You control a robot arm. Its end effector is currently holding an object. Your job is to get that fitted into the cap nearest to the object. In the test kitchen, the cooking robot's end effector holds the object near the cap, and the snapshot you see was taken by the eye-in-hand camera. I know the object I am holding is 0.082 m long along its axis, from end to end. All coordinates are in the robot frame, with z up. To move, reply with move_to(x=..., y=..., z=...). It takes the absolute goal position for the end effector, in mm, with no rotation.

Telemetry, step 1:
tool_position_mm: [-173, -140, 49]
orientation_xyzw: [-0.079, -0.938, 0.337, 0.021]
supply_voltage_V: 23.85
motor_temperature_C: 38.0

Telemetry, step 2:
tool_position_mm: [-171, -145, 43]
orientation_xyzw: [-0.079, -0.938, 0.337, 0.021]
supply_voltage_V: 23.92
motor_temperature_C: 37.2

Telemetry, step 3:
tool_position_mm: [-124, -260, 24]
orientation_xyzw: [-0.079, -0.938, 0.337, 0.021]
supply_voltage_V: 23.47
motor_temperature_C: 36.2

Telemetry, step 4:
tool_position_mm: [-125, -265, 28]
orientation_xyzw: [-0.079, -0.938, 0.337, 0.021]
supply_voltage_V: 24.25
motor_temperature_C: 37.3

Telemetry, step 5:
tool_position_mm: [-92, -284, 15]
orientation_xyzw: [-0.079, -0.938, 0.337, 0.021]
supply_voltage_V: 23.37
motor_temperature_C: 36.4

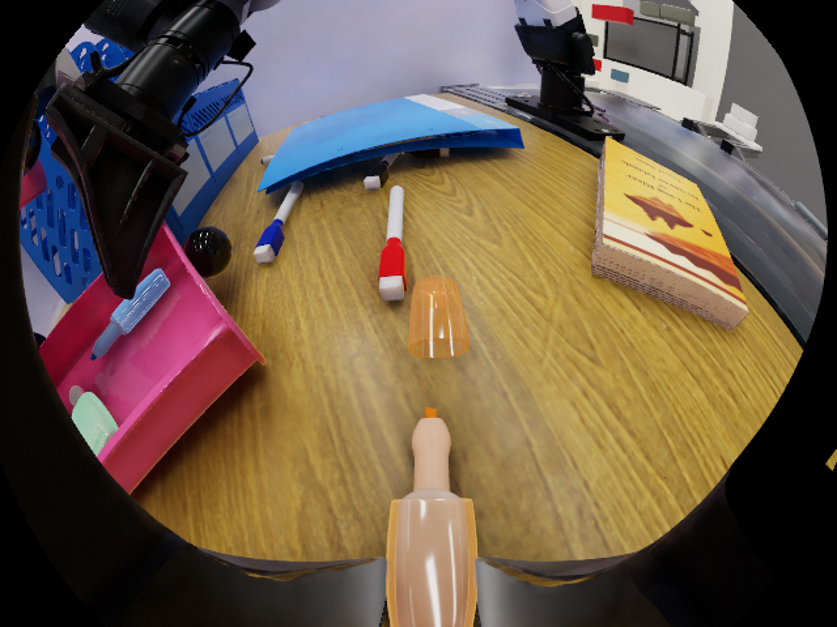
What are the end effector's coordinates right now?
[-92, -284, 15]

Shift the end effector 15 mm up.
move_to(x=-92, y=-284, z=30)

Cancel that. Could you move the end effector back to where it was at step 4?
move_to(x=-125, y=-265, z=28)

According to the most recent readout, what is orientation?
[-0.079, -0.938, 0.337, 0.021]
